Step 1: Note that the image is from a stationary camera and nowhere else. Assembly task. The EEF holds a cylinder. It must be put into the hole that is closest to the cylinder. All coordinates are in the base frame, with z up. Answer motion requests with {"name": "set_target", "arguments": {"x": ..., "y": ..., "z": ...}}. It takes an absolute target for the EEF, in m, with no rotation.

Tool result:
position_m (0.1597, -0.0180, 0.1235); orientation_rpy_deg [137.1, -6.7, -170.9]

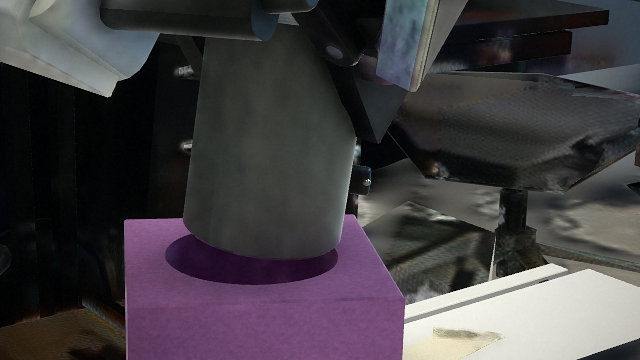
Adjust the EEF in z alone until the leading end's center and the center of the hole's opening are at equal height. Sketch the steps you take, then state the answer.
Now at (0.1597, -0.0180, 0.1235)
Move by (0.0000, 0.0000, -0.0051)
x: 0.1597 + 0.0000 = 0.1597
y: -0.0180 + 0.0000 = -0.0180
z: 0.1235 - 0.0051 = 0.1184
Answer: {"name": "set_target", "arguments": {"x": 0.1597, "y": -0.0180, "z": 0.1184}}

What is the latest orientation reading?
[137.1, -6.7, -170.9]

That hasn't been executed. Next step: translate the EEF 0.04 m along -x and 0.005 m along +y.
{"name": "set_target", "arguments": {"x": 0.1197, "y": -0.0130, "z": 0.1235}}
